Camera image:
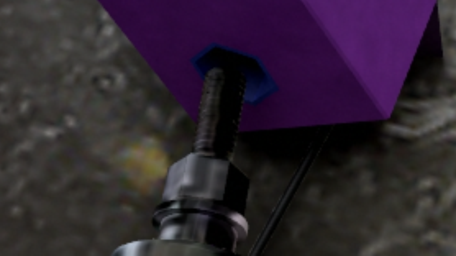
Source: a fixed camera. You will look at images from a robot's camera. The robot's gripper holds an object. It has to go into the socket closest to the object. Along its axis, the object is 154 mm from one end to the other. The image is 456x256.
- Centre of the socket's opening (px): [234, 74]
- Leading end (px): [226, 74]
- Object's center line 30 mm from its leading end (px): [199, 227]
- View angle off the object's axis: 62°
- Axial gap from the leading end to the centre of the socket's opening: 2.1 mm
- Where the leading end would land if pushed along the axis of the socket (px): [230, 65]
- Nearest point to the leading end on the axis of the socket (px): [229, 83]

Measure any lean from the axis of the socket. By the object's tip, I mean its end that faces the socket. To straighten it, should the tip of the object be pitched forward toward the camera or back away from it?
The tip should be pitched back away from the camera.

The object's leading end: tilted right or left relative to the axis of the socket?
Left

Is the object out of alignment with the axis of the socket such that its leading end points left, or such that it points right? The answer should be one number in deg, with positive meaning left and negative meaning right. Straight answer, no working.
+14

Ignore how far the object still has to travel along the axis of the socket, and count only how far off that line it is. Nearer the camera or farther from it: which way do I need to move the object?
Farther from it.

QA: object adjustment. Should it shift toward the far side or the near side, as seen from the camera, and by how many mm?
Far side, 2.2 mm
